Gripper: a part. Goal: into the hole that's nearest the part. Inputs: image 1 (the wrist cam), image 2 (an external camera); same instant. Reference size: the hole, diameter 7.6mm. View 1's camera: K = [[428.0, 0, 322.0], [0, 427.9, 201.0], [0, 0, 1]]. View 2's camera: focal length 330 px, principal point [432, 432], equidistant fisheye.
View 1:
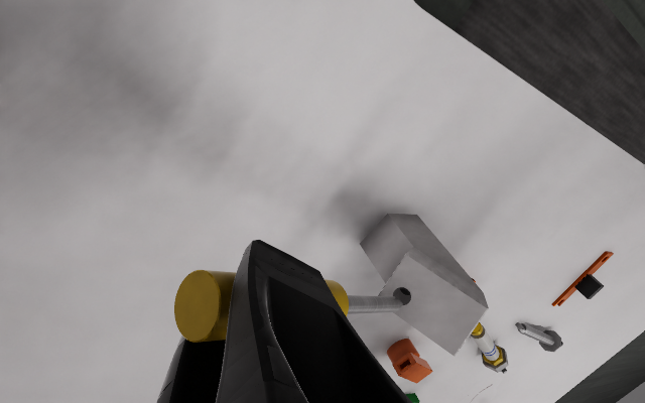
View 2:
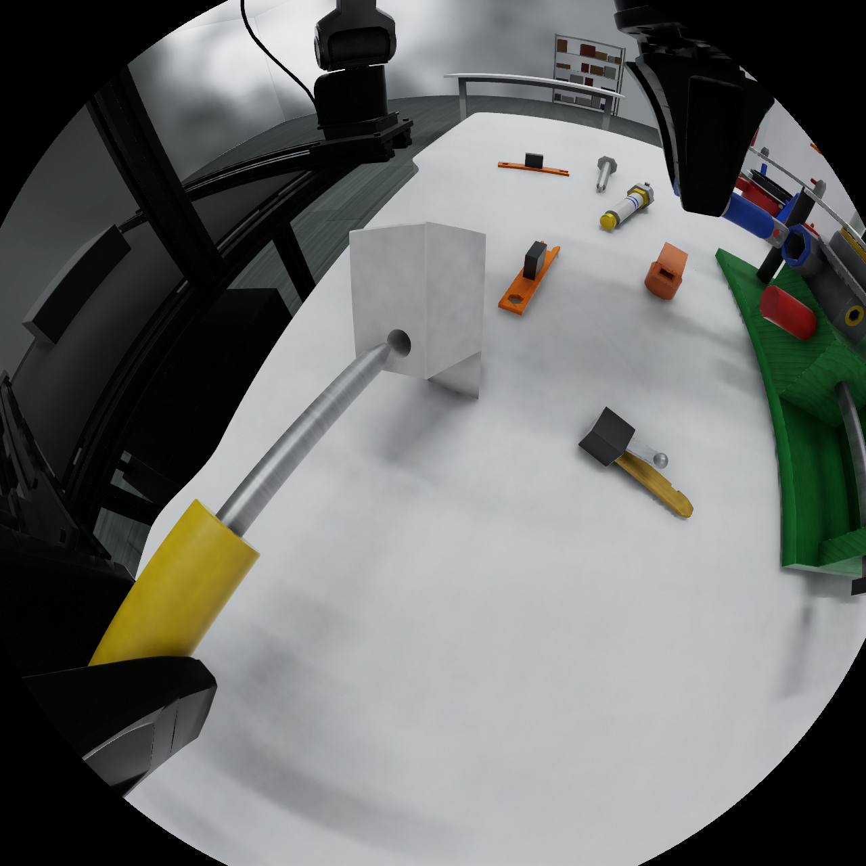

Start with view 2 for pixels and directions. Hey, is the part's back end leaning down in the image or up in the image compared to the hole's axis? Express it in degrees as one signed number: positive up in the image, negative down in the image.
-19.6

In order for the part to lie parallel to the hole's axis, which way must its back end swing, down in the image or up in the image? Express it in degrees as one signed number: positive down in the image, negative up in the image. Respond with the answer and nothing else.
-19.6

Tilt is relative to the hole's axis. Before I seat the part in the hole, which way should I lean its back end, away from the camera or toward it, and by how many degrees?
Toward the camera, by 7.0 degrees.

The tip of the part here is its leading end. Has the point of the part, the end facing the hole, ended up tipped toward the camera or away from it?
Toward the camera

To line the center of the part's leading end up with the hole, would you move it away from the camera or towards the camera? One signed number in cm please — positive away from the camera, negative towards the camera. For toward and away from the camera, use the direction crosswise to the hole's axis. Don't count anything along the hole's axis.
0.18

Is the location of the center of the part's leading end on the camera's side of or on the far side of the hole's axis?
Camera's side

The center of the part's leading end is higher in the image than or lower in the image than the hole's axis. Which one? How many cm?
Higher, 0.03 cm

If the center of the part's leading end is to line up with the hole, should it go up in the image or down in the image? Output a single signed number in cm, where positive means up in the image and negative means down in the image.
-0.03
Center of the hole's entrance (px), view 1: [401, 296]
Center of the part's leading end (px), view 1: [399, 304]
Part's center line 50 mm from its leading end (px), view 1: [330, 304]
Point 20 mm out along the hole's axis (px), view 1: [395, 306]
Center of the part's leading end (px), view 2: [386, 346]
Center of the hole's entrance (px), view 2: [398, 343]
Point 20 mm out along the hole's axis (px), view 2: [340, 365]
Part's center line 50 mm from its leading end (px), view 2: [231, 522]
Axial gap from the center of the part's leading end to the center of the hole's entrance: 0.67 cm
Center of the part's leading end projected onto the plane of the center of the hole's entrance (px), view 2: [403, 340]
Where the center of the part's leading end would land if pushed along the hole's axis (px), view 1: [401, 300]
